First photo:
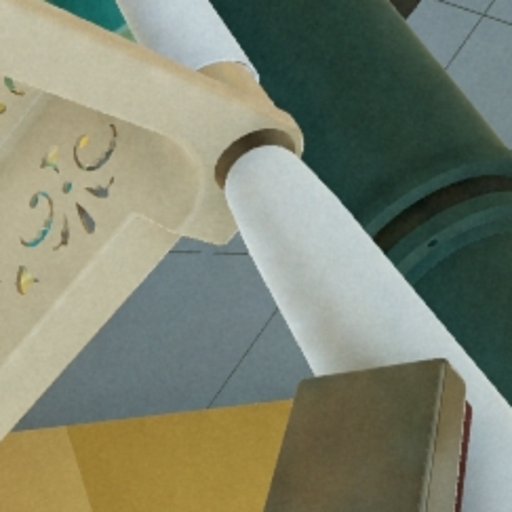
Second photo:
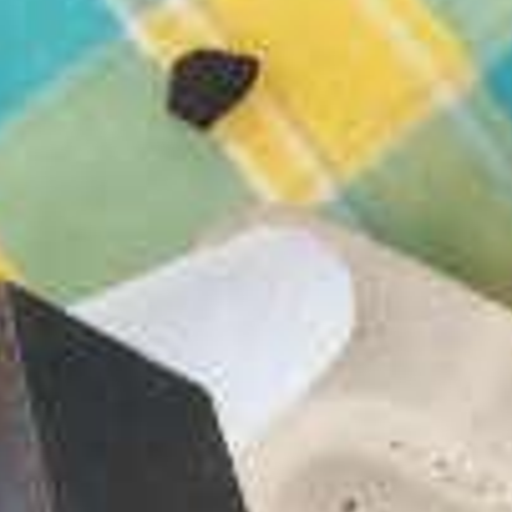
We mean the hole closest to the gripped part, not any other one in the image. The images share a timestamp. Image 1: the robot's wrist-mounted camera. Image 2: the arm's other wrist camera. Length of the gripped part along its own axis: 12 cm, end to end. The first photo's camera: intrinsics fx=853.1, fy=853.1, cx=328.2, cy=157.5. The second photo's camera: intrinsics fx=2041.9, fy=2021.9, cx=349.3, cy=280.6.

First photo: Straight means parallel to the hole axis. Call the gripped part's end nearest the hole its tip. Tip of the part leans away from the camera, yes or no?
Yes
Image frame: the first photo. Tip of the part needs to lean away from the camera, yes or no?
No
